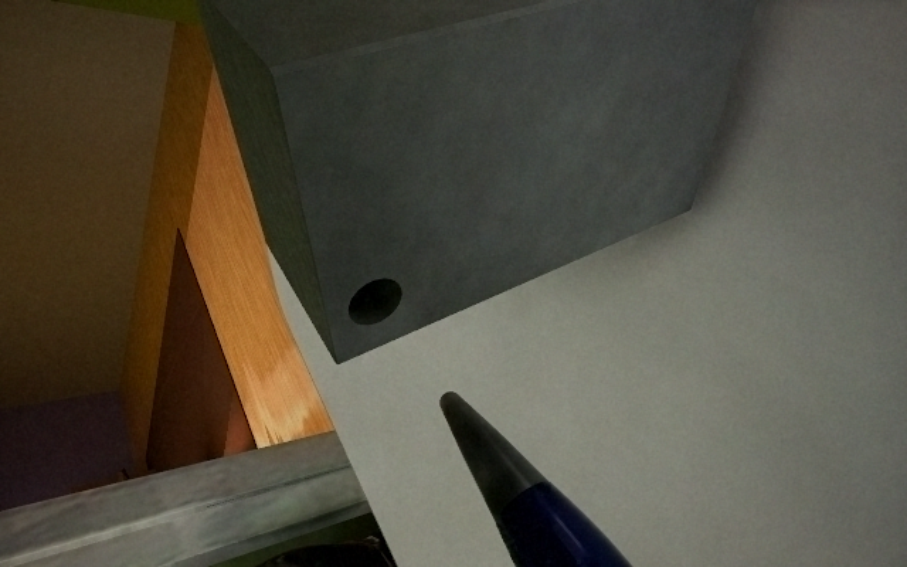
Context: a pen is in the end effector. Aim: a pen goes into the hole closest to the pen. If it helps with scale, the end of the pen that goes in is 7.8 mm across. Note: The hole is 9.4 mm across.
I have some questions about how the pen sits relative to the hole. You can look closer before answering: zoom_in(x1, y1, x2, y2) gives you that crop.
zoom_in(170, 117, 620, 567)
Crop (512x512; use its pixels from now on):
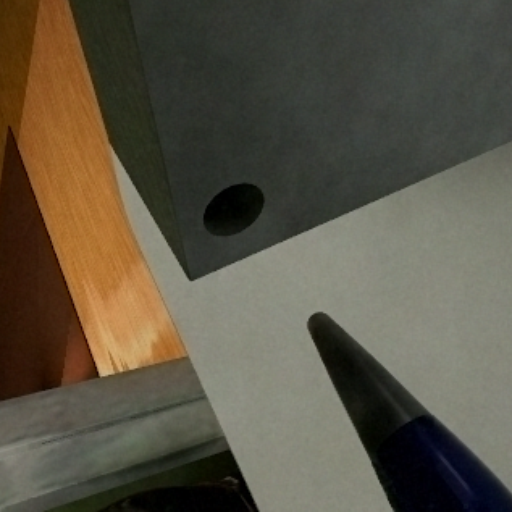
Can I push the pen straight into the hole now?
Not yet. Shift the pen 0.0028 m toward the camera. Then guide it straight in.
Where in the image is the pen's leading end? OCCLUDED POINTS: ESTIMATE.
(315, 318)
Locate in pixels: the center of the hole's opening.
(234, 210)
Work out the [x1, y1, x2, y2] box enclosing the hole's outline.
[203, 183, 264, 236]
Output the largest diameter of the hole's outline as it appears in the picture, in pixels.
67
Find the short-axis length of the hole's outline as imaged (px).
45
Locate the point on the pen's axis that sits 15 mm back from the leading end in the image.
(383, 413)
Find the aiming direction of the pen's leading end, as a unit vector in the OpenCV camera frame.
[-0.52, -0.59, 0.62]
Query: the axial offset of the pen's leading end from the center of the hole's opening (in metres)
0.0200
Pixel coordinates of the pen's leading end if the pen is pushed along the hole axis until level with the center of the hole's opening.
(244, 219)
